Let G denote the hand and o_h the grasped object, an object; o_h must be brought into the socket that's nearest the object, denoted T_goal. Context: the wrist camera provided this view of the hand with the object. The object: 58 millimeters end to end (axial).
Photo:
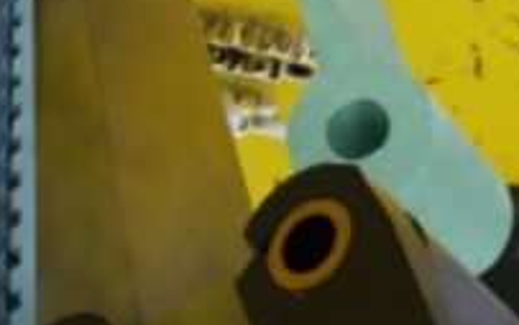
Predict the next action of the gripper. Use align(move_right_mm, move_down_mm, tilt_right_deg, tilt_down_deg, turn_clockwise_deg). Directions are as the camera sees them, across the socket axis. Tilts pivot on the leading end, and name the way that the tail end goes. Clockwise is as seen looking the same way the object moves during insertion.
align(7.2, -6.9, 16, 15, 0)
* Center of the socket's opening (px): [357, 129]
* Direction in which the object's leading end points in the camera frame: [0.67, 0.61, 0.43]
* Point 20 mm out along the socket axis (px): [303, 75]
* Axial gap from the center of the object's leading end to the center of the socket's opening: 25 mm
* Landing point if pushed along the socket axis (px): [311, 187]
